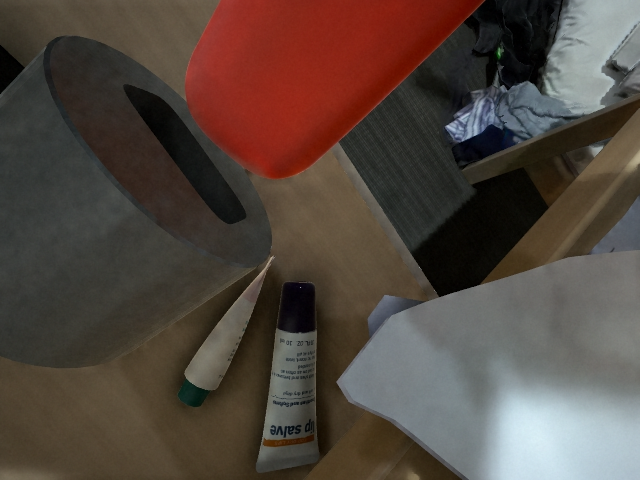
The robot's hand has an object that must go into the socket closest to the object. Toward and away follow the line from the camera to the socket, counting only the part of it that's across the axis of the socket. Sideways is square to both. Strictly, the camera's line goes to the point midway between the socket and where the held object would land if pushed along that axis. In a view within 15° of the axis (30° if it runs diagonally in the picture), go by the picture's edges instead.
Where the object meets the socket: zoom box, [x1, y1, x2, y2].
[100, 0, 450, 350]
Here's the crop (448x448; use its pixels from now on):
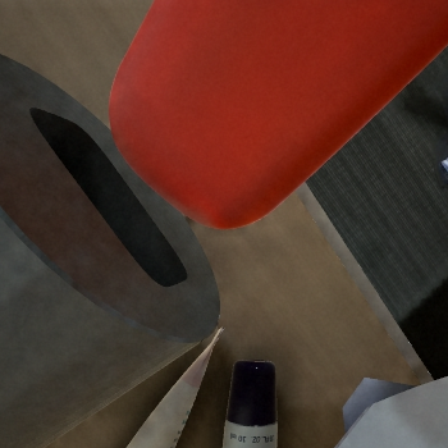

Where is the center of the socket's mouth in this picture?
[117, 201]

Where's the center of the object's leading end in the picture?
[166, 194]

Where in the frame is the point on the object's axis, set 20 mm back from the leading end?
[229, 114]

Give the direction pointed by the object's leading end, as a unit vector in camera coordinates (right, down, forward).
[-0.68, 0.67, 0.31]

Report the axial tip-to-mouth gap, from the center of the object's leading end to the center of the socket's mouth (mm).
8

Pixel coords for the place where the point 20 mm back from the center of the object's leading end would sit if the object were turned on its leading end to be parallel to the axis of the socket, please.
[244, 132]

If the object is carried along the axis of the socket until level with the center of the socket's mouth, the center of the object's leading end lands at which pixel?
[139, 216]

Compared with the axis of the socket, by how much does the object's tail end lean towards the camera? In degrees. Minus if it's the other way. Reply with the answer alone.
+1

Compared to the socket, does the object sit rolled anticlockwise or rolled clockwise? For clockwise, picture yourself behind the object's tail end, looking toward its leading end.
anticlockwise

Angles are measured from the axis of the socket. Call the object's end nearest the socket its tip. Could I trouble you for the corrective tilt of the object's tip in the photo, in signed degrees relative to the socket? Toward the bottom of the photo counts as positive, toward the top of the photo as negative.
-12°

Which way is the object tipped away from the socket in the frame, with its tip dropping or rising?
dropping

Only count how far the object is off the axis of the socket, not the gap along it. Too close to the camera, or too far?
Too far.
